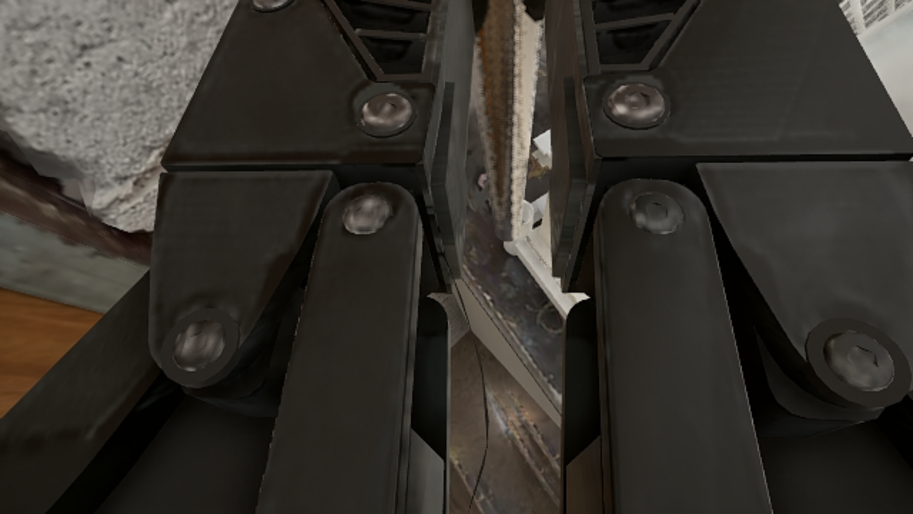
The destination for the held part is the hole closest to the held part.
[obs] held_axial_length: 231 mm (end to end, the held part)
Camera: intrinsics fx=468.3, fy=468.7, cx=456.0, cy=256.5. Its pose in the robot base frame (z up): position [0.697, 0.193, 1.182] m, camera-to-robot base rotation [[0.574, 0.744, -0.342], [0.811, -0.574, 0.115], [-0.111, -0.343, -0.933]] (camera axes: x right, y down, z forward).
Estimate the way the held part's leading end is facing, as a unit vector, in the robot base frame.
[-0.16, 0.12, -0.98]
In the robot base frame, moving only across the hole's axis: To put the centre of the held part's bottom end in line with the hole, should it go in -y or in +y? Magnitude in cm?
+y, 1.6 cm
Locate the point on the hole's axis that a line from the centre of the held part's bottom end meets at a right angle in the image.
[518, 203]
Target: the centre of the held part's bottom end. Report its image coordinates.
[507, 229]
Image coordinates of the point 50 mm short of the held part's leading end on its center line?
[507, 208]
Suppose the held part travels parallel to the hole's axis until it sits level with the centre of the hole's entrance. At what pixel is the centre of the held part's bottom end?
[507, 237]
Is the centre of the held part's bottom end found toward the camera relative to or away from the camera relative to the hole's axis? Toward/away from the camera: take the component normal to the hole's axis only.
Toward
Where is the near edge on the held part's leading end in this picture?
[507, 242]
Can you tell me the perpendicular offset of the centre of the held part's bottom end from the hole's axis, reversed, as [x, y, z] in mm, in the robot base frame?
[-9.8, 15.7, 0.0]
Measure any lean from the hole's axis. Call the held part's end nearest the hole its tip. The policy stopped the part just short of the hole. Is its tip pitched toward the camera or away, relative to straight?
Its tip is pitched away from the camera.
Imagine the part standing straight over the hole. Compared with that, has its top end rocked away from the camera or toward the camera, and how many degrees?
Toward the camera, 11 degrees.
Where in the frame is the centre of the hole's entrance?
[518, 212]
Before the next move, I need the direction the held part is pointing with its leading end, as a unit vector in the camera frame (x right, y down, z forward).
[0.11, 0.15, 0.98]
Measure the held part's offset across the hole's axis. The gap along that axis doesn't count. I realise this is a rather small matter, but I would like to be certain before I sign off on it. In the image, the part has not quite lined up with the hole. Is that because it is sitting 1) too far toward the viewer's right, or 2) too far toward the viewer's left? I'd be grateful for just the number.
2
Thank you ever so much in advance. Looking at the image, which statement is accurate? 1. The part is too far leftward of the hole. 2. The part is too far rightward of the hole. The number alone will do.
1
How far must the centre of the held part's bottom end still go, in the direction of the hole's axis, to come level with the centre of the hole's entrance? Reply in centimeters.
1.3 cm
